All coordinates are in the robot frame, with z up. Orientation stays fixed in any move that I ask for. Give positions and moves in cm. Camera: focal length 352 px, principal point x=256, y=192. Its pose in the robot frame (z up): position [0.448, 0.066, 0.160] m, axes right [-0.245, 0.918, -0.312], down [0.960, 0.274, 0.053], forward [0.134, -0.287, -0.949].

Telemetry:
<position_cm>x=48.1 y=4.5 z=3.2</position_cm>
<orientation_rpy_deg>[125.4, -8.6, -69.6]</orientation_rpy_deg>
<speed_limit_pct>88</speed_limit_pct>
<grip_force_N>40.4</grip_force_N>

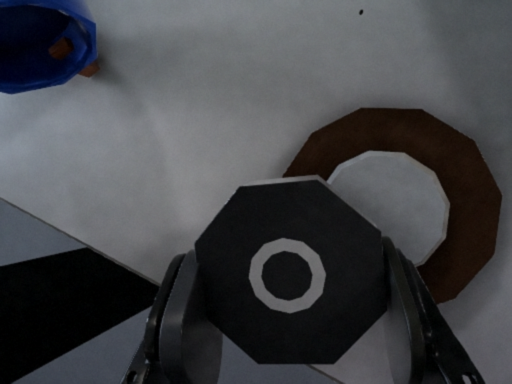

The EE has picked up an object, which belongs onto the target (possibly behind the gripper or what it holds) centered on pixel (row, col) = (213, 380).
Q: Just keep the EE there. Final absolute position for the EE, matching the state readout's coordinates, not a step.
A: x=48.1 y=4.5 z=3.2
